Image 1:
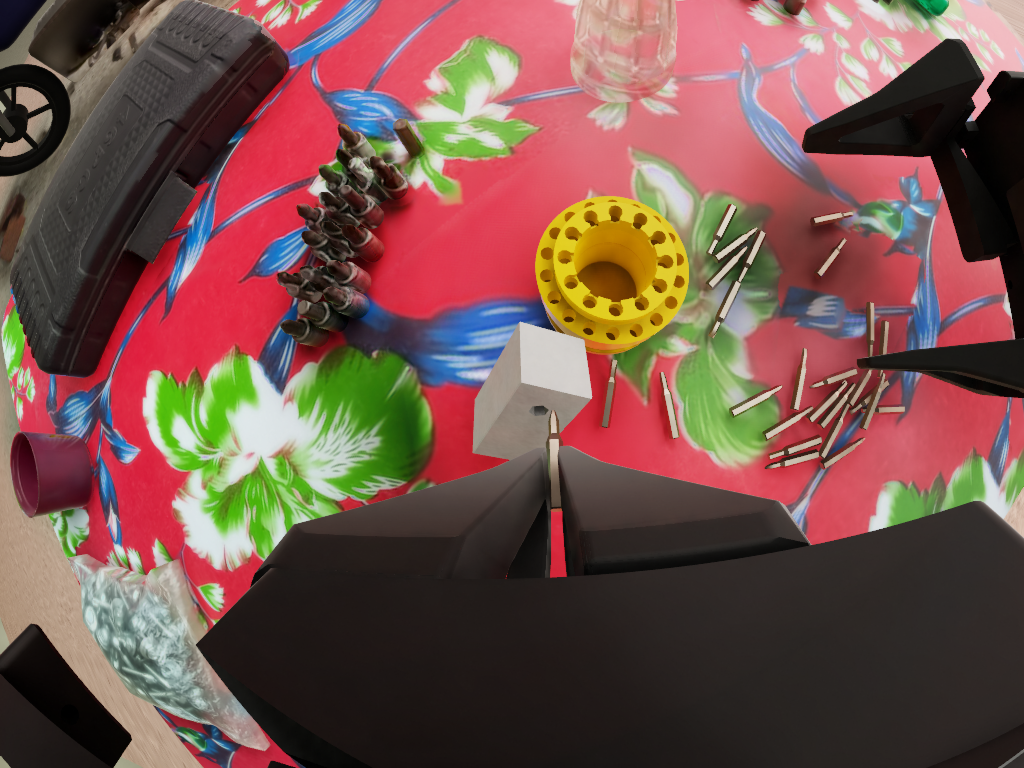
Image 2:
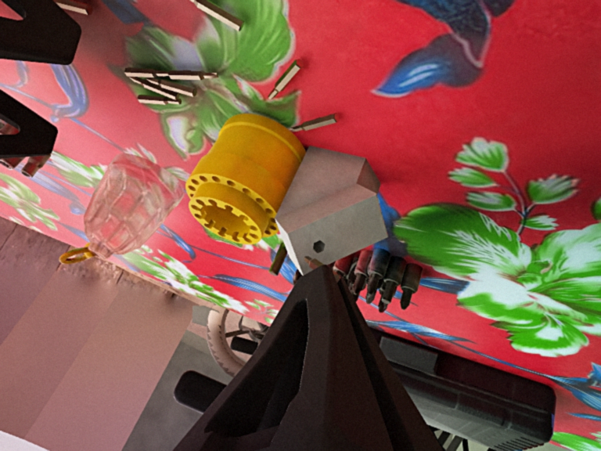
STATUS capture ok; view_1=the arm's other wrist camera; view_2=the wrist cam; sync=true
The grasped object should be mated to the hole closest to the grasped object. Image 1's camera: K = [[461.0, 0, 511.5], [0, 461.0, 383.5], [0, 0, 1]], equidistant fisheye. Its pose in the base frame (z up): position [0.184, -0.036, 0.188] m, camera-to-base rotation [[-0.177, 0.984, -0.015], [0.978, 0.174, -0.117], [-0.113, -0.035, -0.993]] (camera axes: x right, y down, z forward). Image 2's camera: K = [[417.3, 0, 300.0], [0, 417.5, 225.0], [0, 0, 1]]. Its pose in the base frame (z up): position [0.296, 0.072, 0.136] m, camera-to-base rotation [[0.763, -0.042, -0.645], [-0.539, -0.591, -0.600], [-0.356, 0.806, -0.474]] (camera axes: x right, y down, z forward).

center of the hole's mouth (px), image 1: [538, 410]
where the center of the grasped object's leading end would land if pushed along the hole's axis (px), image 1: [552, 396]
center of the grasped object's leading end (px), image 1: [553, 410]
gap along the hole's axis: 4.7 mm

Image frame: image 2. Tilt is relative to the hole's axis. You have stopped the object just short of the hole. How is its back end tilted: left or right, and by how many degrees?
Right, 6°

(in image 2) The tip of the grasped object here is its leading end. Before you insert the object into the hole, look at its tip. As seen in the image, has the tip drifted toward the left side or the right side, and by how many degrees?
The left side, 6 degrees
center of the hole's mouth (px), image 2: [318, 246]
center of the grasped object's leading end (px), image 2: [305, 257]
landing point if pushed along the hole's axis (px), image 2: [301, 253]

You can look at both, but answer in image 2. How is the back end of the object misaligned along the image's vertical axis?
Tilted up

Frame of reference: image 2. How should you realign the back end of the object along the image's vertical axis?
Tilt it down
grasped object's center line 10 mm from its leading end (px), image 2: [315, 264]
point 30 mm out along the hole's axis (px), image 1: [543, 510]
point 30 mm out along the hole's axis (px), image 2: [346, 275]
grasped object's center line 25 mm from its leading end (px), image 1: [556, 502]

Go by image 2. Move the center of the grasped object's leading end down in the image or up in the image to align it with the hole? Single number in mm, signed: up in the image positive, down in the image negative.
2.1

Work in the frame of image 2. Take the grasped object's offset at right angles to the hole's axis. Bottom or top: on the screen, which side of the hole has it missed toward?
bottom
